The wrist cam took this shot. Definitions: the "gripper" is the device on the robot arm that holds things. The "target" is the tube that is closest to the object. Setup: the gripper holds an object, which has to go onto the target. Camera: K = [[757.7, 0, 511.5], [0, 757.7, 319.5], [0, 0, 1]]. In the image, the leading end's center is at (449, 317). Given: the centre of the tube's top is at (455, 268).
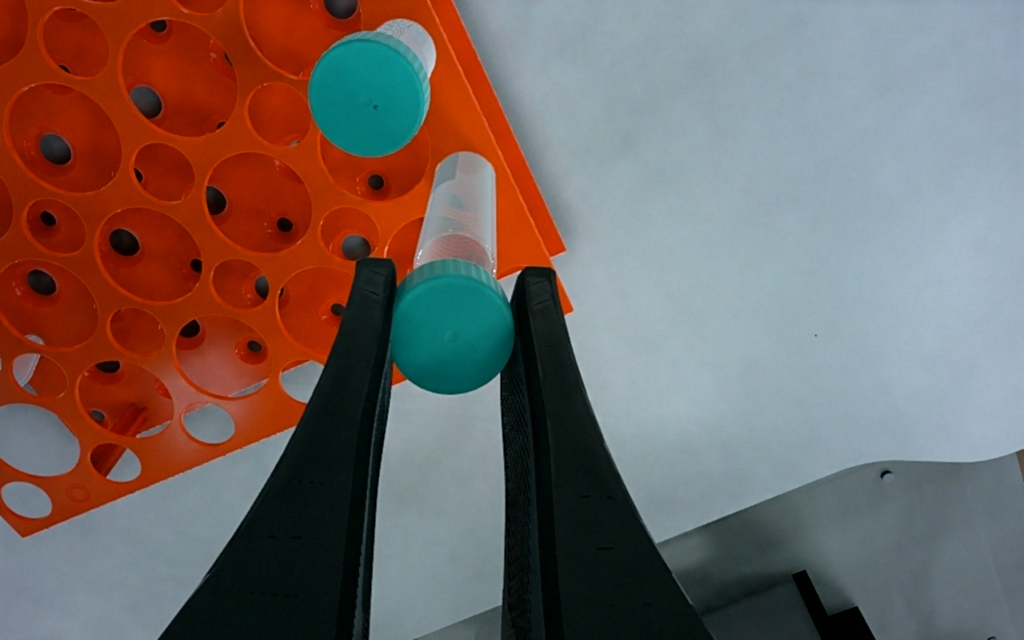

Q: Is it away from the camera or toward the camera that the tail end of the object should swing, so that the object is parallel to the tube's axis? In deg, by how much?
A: 9 degrees away

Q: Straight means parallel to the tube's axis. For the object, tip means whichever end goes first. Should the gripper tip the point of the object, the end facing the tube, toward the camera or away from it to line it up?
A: Toward the camera

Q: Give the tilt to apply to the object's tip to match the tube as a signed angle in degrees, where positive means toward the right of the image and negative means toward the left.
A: +4°

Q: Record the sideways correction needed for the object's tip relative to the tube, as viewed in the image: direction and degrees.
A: Right, 4°
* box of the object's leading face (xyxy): [388, 258, 510, 373]
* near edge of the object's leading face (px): (456, 258)
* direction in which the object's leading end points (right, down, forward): [-0.11, -0.31, 0.94]
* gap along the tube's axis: 2.1 cm
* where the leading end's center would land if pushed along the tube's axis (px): (455, 269)
